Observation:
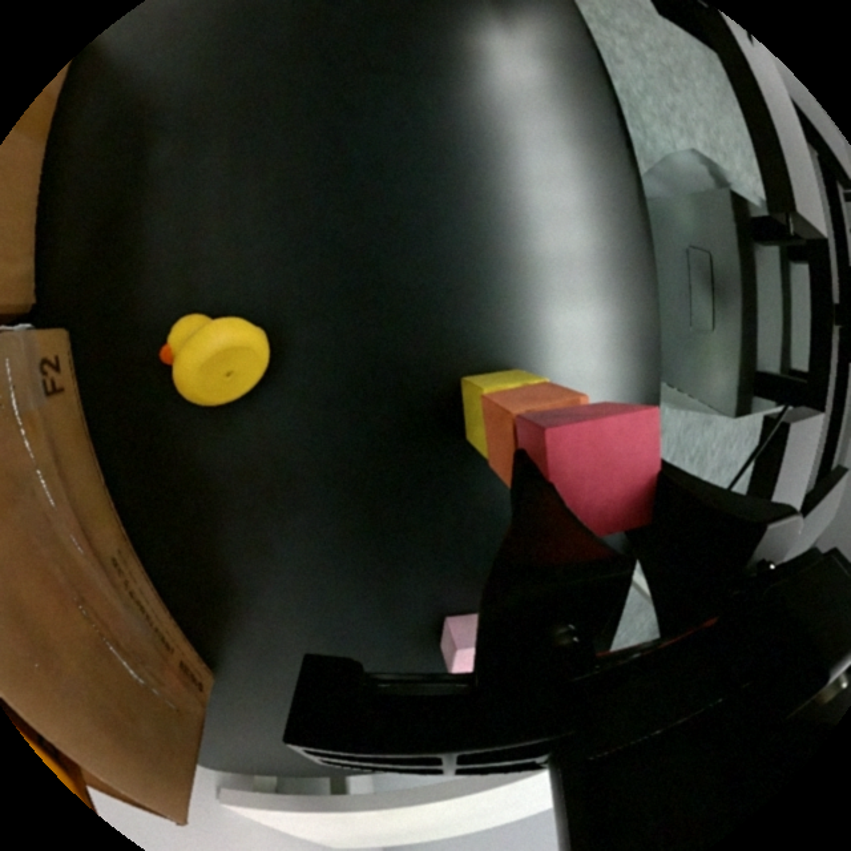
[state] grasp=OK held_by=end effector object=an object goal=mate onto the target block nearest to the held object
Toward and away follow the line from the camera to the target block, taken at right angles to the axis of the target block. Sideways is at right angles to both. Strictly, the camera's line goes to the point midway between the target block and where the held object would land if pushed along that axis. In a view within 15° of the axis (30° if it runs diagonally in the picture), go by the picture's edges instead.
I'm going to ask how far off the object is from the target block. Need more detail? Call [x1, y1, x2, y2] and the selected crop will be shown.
[480, 330, 700, 550]
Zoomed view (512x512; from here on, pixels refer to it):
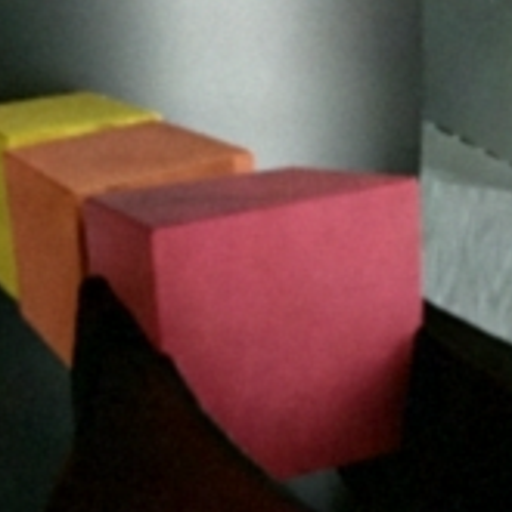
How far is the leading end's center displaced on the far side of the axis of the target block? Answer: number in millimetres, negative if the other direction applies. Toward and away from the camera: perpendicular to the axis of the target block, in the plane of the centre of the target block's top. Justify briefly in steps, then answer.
Leading end at (201, 288), target block at (175, 272)
Gap along the axis ≈ 7.4 mm
Pushed straight on, it lands at (178, 273)
Its miss has a component of 2.4 px farther from the camera
Scale that way ≈ 4.76 px/mm
Offset = 2.4 / 4.76 = 0.5 mm
So: 0.5
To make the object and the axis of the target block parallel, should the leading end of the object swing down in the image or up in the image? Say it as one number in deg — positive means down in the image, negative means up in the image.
-1
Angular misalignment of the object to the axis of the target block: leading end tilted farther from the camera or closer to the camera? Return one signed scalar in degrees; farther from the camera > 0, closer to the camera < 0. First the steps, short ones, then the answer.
Leading end at (201, 288)
30 mm back along its center line: (284, 338)
If it were straight, that would be at (319, 366)
The difference has a component of 39.0 px closer to the camera
At about 5.15 px/mm, that's 39.0 / 5.15 = 7.6 mm
Its rear end leans asin(7.6 / 30) = 15° that way, so its leading end points farther from the camera
So: 15
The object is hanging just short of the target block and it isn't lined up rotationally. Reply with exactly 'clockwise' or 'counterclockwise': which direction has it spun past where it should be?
clockwise
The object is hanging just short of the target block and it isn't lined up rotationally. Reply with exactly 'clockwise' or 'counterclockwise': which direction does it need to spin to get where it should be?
counterclockwise
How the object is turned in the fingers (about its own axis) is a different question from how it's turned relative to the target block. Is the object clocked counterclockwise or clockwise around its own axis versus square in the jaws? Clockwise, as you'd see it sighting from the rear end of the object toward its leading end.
counterclockwise
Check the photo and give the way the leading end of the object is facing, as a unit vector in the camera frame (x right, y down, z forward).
[0.03, -0.13, 0.99]
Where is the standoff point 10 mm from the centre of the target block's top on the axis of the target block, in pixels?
(207, 293)
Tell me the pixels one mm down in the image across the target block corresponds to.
6.0
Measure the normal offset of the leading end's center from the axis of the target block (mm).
0.5
